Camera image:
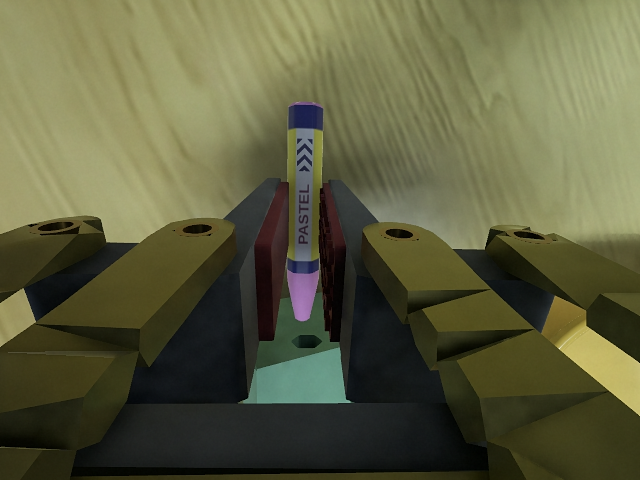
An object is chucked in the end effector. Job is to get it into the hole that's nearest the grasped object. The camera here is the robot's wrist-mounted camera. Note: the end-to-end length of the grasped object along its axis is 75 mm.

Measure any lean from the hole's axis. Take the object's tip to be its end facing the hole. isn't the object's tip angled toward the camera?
no
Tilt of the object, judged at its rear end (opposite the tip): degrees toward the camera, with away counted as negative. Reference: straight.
3°
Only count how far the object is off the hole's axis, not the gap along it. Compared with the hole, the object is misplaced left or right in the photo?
Left
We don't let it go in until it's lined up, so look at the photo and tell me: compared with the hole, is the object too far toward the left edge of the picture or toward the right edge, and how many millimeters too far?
Toward the left edge, 1.7 mm
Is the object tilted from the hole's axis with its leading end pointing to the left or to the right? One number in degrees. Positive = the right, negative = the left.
-1
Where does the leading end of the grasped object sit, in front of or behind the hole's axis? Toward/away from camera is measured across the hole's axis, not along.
in front
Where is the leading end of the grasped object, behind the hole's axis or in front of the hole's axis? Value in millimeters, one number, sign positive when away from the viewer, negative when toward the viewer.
-7.0
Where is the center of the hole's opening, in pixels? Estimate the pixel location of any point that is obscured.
(306, 341)
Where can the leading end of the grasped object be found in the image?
(302, 319)
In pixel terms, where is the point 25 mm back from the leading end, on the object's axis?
(303, 254)
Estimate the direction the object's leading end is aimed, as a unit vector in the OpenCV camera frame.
[-0.03, 0.98, 0.21]
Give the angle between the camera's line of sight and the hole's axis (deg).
63
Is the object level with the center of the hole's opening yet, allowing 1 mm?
no
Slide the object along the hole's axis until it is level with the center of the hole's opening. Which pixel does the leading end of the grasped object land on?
(302, 350)
